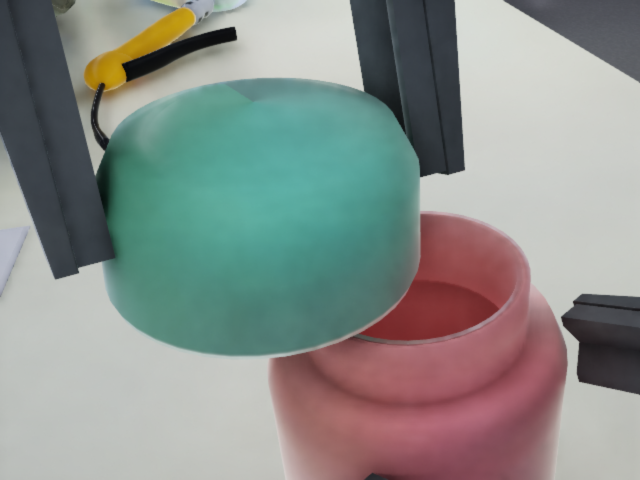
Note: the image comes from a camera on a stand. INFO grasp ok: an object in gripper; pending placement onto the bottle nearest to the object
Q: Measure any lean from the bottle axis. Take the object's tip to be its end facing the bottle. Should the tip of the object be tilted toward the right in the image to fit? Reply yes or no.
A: yes

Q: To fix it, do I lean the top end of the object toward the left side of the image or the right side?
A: Left side

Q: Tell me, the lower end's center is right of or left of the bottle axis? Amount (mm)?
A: left, 34.9 mm

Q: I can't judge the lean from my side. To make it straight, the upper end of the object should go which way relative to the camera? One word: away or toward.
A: toward

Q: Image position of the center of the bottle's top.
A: x=412, y=272

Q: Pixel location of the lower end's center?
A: x=265, y=263

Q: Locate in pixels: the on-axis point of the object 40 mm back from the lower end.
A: x=253, y=105

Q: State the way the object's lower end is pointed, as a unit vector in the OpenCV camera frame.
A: [0.02, 0.85, 0.53]

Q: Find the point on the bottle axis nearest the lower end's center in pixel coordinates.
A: x=411, y=246

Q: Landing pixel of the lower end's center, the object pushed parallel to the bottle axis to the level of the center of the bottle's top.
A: x=269, y=288
